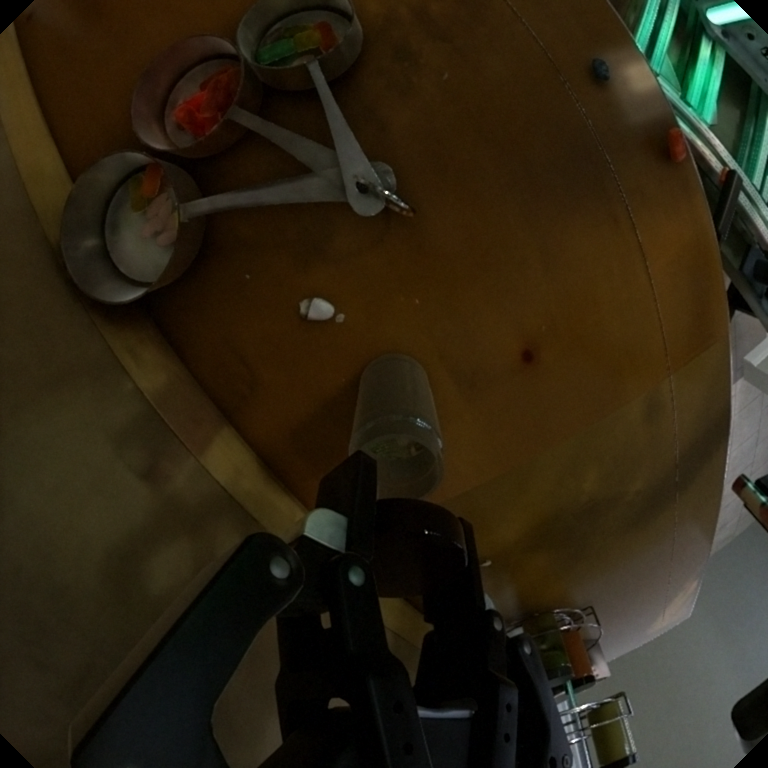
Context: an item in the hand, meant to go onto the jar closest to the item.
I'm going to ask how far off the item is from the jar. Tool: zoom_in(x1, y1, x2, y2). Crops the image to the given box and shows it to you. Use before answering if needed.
zoom_in(270, 370, 530, 630)
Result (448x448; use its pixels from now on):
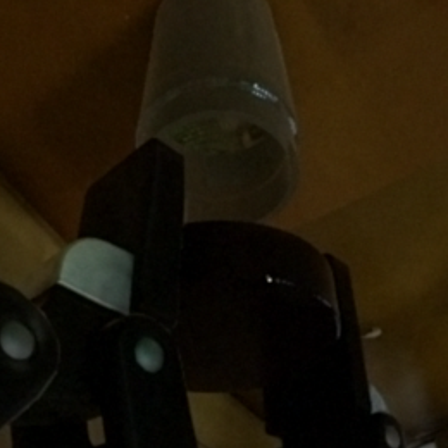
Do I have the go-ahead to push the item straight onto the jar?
Not yet. Tilt the item's back end 6° towards the camera, pivoting on its leading end. Then slide it straight on.
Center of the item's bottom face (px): [218, 292]
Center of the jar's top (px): [218, 177]
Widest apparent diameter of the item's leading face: 229 px
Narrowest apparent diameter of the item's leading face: 128 px
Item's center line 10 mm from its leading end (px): [218, 336]
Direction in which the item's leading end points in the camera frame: [0.01, -0.51, 0.86]
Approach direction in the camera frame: [0.01, -0.42, 0.91]
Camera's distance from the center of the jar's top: 14.7 cm
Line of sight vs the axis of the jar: 39°
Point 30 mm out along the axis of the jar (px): [221, 271]
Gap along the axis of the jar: 35 mm
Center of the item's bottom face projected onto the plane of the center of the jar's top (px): [215, 178]
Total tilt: 6°
